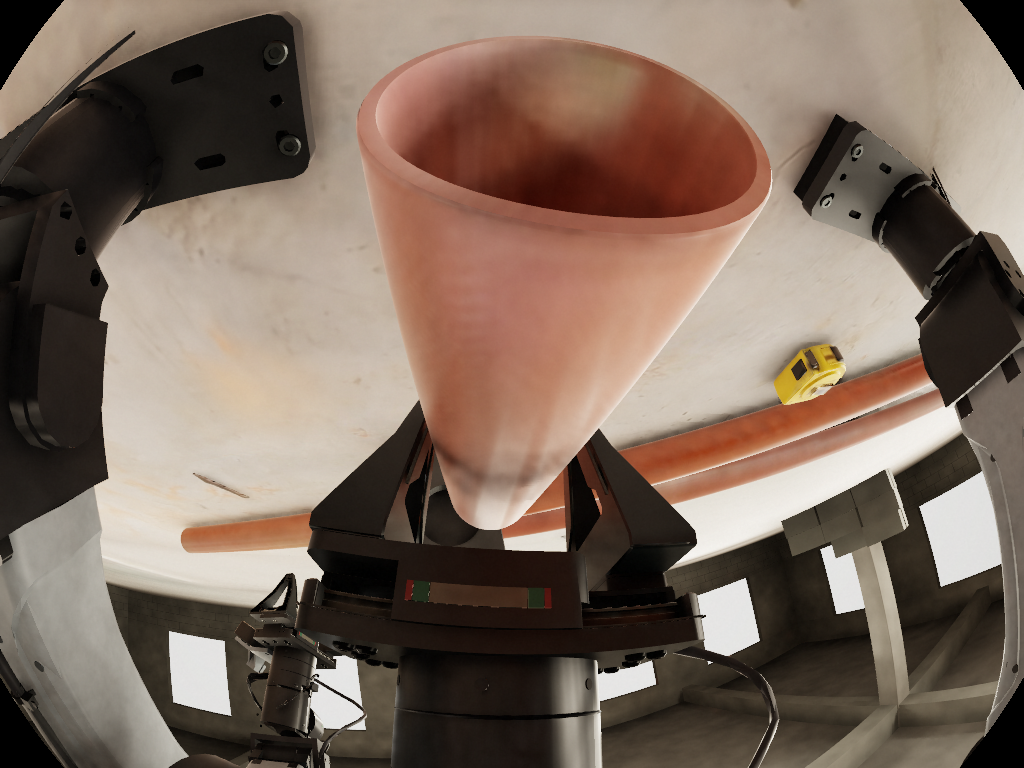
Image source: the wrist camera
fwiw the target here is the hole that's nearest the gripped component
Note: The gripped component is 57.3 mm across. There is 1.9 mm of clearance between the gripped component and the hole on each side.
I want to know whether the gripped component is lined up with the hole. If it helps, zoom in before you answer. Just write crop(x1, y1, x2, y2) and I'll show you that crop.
crop(280, 240, 710, 670)
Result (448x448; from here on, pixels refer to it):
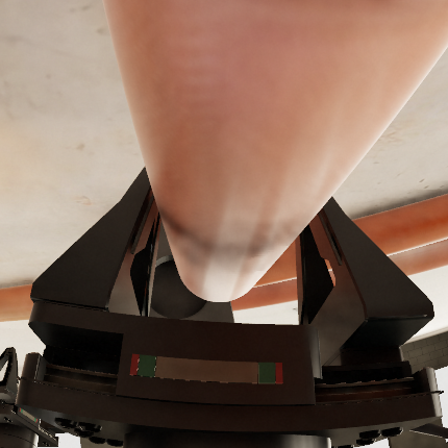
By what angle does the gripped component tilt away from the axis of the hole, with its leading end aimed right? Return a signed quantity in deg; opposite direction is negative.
+1
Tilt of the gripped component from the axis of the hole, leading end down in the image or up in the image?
Up
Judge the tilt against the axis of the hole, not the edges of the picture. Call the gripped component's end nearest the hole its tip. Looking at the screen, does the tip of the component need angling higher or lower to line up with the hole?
Lower
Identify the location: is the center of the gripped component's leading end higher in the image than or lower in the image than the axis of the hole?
Lower
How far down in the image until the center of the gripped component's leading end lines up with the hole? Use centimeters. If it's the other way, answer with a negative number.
-0.62
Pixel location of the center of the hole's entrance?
[176, 286]
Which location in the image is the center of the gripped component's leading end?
[219, 260]
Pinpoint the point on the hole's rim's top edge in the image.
[178, 254]
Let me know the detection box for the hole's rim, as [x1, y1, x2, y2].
[143, 254, 210, 318]
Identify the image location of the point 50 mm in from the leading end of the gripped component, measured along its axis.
[222, 243]
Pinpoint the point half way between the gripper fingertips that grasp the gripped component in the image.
[232, 178]
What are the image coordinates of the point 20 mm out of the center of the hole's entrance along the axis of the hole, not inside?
[176, 280]
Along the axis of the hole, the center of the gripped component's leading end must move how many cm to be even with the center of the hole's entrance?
Can't tell exactly from nearly end-on: roughly 8.40 to 12.40 cm. A look from the side would settle it.
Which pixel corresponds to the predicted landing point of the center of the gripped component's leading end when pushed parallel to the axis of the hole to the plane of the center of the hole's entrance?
[211, 294]
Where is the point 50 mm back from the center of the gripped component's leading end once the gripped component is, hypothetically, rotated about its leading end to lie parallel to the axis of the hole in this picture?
[225, 233]
